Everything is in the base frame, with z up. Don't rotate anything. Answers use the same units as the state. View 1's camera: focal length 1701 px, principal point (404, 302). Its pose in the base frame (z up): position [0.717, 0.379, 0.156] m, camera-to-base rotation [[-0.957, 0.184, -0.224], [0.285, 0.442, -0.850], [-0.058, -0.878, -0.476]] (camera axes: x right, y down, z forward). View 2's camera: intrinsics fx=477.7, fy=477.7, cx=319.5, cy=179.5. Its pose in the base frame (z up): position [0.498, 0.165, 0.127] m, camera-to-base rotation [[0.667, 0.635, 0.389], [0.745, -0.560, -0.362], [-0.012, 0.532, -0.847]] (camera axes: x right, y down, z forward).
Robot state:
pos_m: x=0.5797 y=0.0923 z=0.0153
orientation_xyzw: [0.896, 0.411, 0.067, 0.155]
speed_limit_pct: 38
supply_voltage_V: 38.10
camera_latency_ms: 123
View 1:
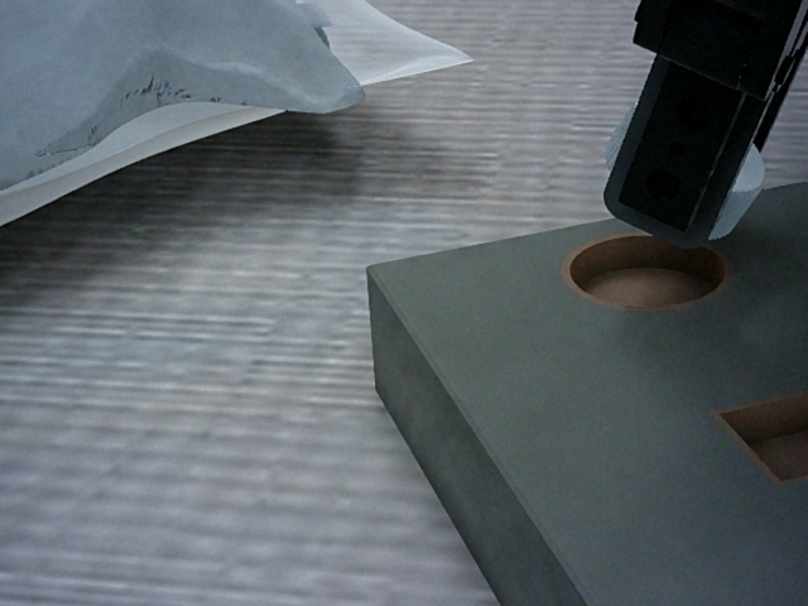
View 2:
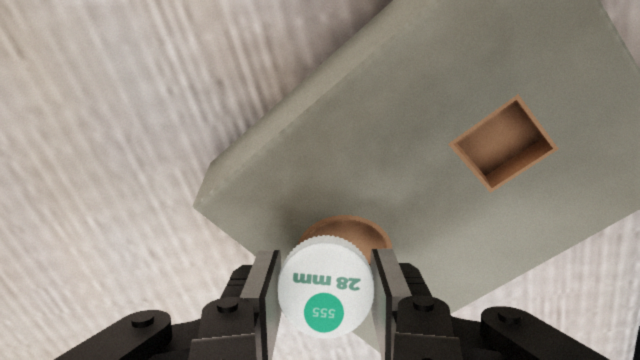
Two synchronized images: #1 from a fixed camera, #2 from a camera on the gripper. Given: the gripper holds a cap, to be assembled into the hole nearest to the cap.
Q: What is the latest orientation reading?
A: [0.896, 0.411, 0.067, 0.155]
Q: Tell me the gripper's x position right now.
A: 0.5797 m
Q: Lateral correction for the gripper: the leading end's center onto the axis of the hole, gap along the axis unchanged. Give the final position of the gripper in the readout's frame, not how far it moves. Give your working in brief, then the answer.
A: Now at x=0.5797 y=0.0923 z=0.0153
Move by x=0.0063 y=0.0034 z=0.0000
x: 0.5797 + 0.0063 = 0.5860
y: 0.0923 + 0.0034 = 0.0957
z: 0.0153 + 0.0000 = 0.0153
Answer: x=0.5860 y=0.0957 z=0.0153
